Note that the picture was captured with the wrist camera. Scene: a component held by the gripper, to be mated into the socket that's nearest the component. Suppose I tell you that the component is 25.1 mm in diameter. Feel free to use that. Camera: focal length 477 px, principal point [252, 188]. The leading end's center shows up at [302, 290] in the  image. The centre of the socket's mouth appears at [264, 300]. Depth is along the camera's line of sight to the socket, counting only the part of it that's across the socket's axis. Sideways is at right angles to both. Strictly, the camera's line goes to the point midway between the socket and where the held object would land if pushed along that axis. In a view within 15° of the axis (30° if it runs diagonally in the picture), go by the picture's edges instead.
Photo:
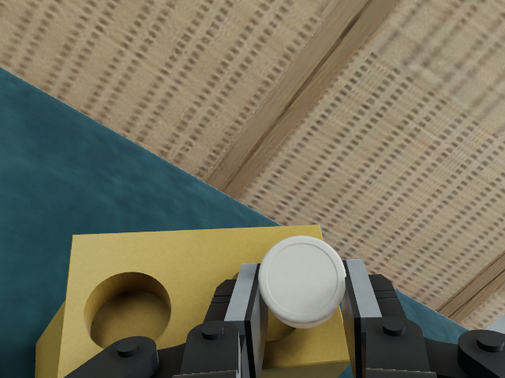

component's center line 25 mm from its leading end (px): [301, 278]
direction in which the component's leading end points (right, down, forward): [0.11, 0.33, 0.94]
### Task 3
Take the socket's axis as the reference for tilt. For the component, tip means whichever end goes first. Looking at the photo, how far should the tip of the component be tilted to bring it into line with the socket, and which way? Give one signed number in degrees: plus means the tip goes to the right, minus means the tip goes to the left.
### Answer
-5°
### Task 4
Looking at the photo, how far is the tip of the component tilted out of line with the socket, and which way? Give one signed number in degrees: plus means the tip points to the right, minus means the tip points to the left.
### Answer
5°
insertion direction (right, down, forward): [-0.13, 0.60, 0.79]
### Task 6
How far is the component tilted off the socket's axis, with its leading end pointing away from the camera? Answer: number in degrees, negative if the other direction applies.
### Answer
21
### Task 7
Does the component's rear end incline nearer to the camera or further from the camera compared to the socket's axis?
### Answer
nearer
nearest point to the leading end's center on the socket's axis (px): [268, 289]
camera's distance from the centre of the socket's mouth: 17.1 cm
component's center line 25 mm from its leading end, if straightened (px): [320, 253]
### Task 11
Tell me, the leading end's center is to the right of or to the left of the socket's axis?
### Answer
right
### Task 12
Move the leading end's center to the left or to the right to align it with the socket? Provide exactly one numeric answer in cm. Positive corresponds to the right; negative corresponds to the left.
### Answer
-1.04
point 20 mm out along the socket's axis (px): [273, 275]
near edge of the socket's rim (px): [248, 336]
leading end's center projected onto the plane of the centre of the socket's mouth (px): [297, 301]
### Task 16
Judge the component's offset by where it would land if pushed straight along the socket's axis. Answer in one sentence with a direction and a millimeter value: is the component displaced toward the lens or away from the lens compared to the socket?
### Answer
It is displaced 5.0 mm away from the lens.
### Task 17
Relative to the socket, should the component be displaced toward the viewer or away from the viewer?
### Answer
Toward the viewer
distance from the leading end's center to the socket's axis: 1.16 cm
